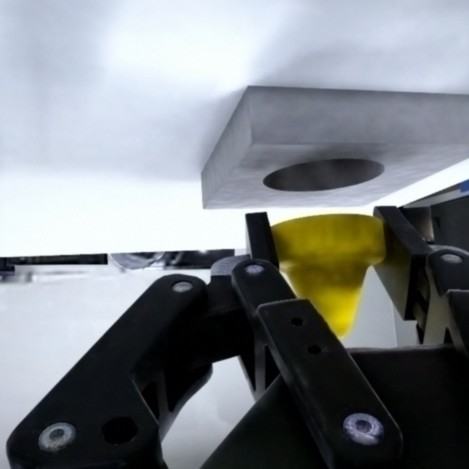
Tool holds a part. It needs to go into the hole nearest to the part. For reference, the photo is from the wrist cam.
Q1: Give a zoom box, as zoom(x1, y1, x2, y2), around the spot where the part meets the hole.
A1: zoom(170, 120, 430, 380)
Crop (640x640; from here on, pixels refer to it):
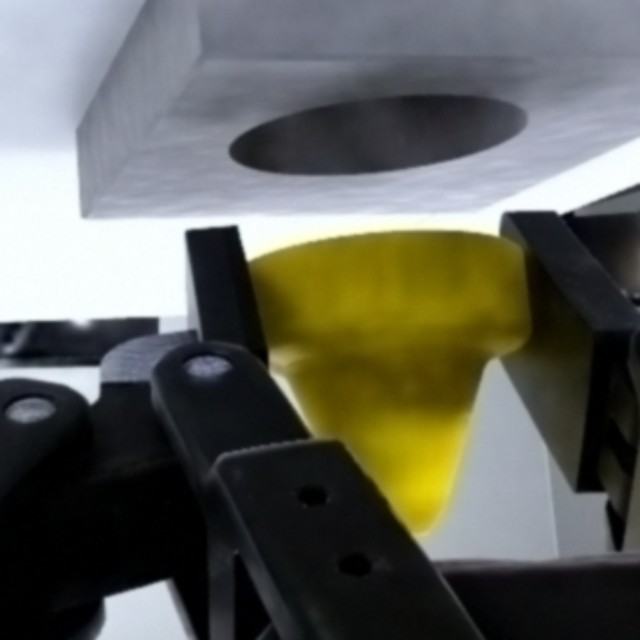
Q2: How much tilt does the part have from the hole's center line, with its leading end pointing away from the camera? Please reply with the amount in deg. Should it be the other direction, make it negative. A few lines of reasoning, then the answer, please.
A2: If it were straight, the part would be seen about 82° from end-on
It's seen about 77° from end-on
Its tail end leans 82 - 77 = 5° closer to the camera, so its leading end points farther from the camera
So: 5
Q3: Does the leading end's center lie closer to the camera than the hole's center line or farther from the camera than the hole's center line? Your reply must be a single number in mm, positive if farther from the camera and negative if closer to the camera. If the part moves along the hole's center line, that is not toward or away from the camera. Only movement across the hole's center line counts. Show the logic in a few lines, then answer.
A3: Leading end at [374, 267], hole at [375, 139]
Gap along the axis ≈ 17.4 mm
Pushed straight in, it lands at [363, 141]
Its miss has a component of 0.5 px farther from the camera
Scale that way ≈ 1.84 px/mm
Offset = 0.5 / 1.84 = 0.3 mm
So: 0.3
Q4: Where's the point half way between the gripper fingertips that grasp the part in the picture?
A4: [364, 281]
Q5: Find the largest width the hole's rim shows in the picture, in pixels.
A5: 301 px
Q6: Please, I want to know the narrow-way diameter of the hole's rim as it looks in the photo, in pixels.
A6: 74 px
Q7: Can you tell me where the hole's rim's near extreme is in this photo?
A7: [372, 98]
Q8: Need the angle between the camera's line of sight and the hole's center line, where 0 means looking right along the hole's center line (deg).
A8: 76°
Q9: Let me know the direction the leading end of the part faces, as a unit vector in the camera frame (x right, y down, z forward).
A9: [-0.05, -0.97, 0.23]
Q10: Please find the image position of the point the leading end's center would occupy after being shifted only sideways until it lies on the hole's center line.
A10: [387, 266]
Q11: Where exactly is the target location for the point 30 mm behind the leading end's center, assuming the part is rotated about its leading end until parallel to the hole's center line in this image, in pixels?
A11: [395, 494]
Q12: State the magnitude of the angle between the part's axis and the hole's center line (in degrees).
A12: 5°
